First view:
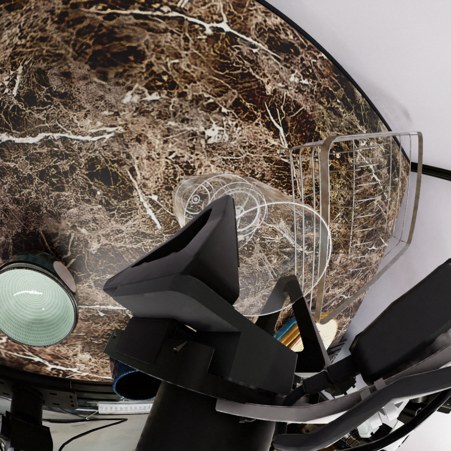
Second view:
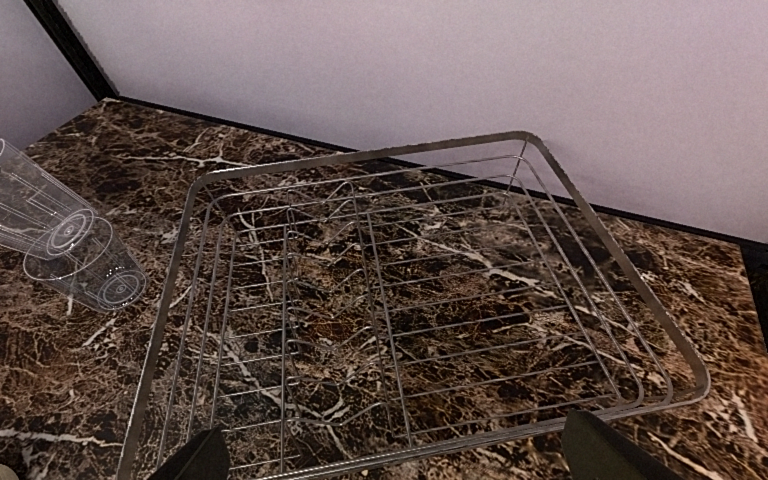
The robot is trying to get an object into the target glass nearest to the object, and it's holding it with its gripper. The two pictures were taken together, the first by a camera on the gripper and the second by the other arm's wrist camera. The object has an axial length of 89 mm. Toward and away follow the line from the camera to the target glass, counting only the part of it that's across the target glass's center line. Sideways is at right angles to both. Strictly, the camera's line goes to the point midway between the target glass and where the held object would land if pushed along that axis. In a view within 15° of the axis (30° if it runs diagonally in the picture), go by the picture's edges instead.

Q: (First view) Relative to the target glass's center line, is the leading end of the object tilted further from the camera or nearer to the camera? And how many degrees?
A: 10° further
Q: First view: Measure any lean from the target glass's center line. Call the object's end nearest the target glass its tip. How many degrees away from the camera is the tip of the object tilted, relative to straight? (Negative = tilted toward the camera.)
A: 10°
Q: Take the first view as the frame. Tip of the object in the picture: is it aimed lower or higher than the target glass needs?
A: higher
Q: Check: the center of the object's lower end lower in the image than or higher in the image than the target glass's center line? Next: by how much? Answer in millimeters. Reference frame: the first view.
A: 10.9 mm higher
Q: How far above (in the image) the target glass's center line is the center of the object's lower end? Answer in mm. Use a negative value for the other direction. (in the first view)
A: 10.9
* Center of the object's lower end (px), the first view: [237, 210]
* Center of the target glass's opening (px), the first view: [224, 217]
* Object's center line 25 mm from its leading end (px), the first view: [244, 222]
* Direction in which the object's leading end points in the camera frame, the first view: [-0.18, -0.43, 0.88]
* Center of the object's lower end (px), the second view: [70, 231]
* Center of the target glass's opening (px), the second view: [69, 246]
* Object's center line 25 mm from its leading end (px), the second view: [44, 218]
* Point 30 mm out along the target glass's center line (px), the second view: [46, 227]
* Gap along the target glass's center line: 13.3 mm
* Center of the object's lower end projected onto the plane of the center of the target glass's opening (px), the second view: [80, 239]
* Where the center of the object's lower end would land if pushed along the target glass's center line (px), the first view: [231, 207]
